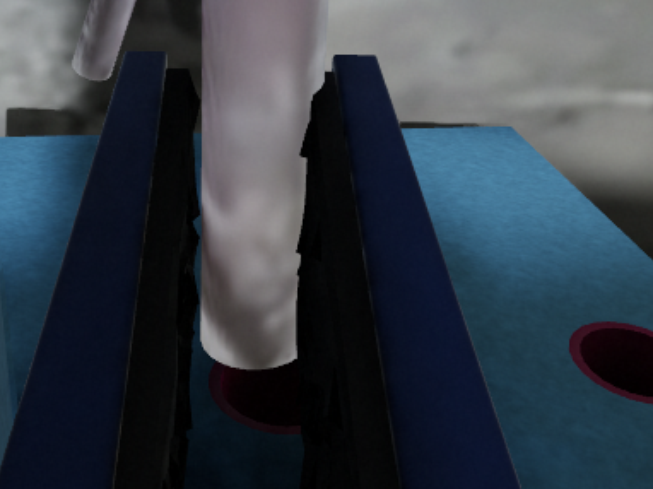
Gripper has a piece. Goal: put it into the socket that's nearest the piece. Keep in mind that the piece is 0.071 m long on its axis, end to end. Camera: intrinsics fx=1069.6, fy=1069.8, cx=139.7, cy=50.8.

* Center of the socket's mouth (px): [279, 387]
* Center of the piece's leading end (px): [255, 336]
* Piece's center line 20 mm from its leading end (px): [260, 151]
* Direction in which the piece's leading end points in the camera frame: [0.02, 0.91, 0.40]
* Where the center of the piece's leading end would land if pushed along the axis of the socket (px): [248, 382]
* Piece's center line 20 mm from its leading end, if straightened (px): [281, 150]
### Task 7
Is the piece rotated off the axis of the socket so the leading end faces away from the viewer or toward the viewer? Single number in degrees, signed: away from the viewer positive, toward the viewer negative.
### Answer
+2
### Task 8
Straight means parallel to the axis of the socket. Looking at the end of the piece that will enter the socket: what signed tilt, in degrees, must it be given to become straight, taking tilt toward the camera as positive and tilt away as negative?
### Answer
2°
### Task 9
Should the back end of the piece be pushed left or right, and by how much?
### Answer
Right, 5°
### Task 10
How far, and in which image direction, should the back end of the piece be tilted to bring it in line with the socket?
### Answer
5° to the right
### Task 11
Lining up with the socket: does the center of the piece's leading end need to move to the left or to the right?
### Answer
Right
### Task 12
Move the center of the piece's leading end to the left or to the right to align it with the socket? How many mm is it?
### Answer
Right, 3 mm
